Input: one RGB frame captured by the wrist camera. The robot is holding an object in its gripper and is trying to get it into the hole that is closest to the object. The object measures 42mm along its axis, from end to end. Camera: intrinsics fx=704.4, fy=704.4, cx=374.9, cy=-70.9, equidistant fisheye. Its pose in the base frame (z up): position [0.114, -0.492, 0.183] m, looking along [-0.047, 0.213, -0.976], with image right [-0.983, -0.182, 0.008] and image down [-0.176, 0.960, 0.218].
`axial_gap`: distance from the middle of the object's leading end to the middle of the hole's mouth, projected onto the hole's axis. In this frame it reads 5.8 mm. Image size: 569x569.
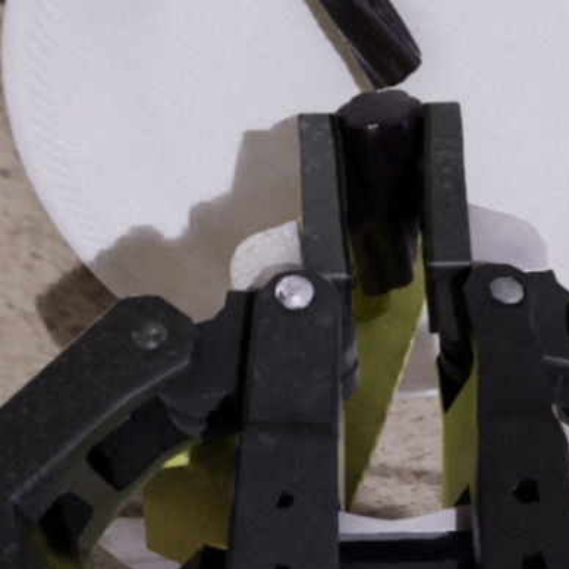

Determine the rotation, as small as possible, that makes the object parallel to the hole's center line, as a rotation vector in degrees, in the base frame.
[0, 0, -12]
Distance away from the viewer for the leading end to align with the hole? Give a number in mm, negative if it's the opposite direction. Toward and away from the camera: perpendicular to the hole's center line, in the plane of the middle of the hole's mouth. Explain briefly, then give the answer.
Leading end at (380, 275), hole at (349, 293)
Gap along the axis ≈ 5.8 mm
Pushed straight in, it lands at (375, 295)
Its miss has a component of 4.6 px away from the viewer
Scale that way ≈ 2.98 px/mm
Offset = 4.6 / 2.98 = 1.5 mm
Answer: -1.5
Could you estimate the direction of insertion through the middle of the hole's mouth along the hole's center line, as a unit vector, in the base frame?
[0.00, 1.00, 0.00]
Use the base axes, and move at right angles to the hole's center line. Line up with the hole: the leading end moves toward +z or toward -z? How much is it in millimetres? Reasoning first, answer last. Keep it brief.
Move to the right ≈ -5.4 mm, along [-0.99, 0.00, 0.15]
Move away from the viewer ≈ -1.6 mm, along [-0.15, 0.00, -0.99]
z: -5.4 × 0.15 + -1.6 × -0.99 = 0.8 mm
Answer: 0.8 mm +z
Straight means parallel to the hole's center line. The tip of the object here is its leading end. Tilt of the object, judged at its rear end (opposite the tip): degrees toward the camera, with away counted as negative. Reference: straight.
2°
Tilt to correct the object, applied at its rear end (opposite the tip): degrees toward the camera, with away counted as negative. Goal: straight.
-2°
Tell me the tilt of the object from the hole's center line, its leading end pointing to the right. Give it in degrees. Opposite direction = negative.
+12
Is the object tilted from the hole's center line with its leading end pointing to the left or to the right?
Right
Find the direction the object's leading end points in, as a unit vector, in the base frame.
[-0.21, 0.98, 0.00]
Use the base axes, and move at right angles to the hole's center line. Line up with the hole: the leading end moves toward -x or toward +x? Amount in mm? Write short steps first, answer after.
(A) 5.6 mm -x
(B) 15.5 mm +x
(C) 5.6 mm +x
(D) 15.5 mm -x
Move to the right ≈ -5.4 mm, along [-0.99, 0.00, 0.15]
Move away from the viewer ≈ -1.6 mm, along [-0.15, 0.00, -0.99]
x: -5.4 × -0.99 + -1.6 × -0.15 = 5.6 mm
Answer: C
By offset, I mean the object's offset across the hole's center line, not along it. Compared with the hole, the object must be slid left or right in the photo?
Left
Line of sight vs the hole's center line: 48°
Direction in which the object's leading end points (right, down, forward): [0.03, 0.98, 0.22]
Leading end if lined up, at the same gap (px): (353, 274)
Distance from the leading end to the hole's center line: 5.7 mm
